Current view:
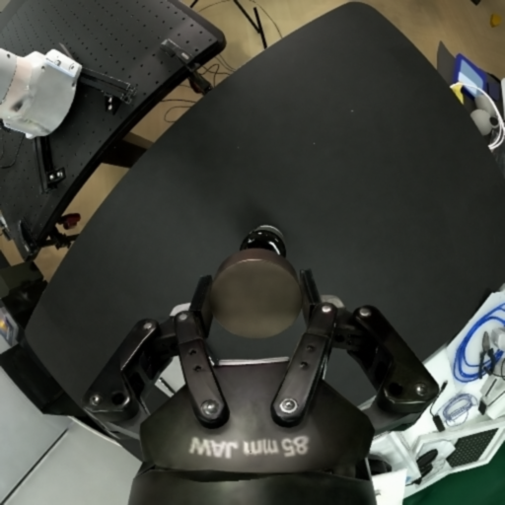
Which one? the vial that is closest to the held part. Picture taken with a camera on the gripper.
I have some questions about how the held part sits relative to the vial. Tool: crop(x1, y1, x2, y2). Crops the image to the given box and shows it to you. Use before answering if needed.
crop(210, 170, 380, 340)
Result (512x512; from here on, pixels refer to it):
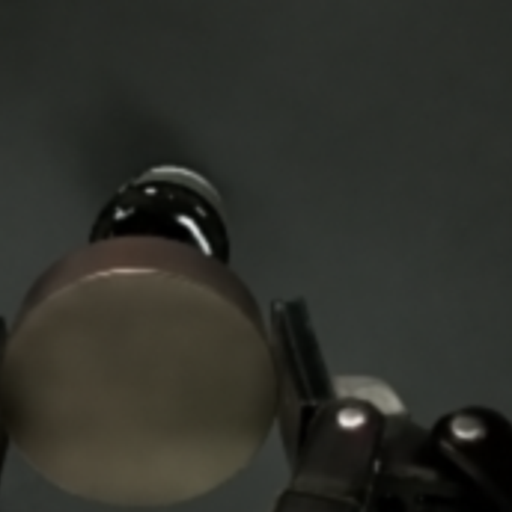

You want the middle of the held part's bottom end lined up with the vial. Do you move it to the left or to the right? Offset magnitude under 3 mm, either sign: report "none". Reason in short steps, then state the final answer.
Leading end at [139, 355], vial at [153, 264]
Gap along the axis ≈ 159.1 mm
Pushed straight on, it lands at [176, 231]
Its miss has a component of 23.1 px to the right
Scale that way ≈ 2.42 px/mm
Offset = 23.1 / 2.42 = 9.5 mm
Answer: left

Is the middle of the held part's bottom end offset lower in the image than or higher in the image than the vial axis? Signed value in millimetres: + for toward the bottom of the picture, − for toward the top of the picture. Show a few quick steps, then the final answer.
Leading end at [139, 355], vial at [153, 264]
Gap along the axis ≈ 159.1 mm
Pushed straight on, it lands at [176, 231]
Its miss has a component of 33.1 px toward the top of the picture
Scale that way ≈ 2.37 px/mm
Offset = 33.1 / 2.37 = 14.0 mm
Answer: -14.0

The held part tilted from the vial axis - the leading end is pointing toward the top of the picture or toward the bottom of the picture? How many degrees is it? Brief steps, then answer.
Leading end at [139, 355]
10 mm back along its center line: [138, 379]
If it were straight, that would be at [134, 370]
The difference has a component of 8.9 px toward the bottom of the picture
At about 4.68 px/mm, that's 8.9 / 4.68 = 1.9 mm
Its back end leans asin(1.9 / 10) = 11° that way, so its leading end points toward the top of the picture
Answer: 11 deg up
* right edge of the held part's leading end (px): [267, 353]
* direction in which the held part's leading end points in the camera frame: [0.03, -0.37, 0.93]
